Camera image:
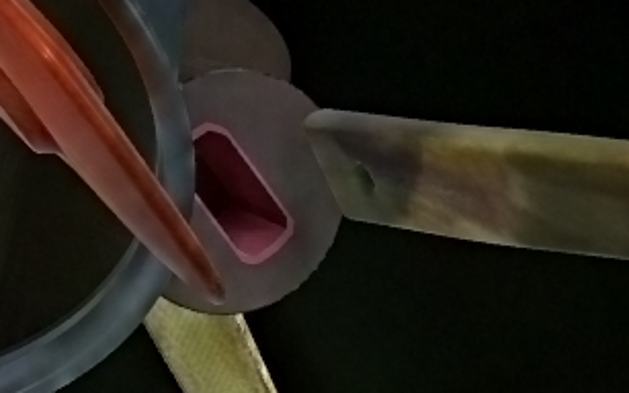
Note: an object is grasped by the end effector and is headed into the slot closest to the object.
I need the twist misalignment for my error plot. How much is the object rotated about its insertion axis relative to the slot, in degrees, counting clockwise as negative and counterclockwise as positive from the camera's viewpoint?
-11.1°
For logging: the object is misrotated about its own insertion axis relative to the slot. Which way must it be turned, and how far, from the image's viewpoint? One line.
counterclockwise 11.1 degrees
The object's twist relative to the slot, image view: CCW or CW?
CW
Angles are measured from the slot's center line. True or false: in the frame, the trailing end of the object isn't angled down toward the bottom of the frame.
True
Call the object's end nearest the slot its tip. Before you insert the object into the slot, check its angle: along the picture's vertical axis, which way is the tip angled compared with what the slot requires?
Down
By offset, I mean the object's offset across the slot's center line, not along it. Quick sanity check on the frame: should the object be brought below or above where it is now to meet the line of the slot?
Below
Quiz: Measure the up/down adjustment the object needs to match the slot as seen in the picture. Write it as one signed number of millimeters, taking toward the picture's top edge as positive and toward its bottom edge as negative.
-13.0 mm
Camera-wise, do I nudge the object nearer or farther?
nearer
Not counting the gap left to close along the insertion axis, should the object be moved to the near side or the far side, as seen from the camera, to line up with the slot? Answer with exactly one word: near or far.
near
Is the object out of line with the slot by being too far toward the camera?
No
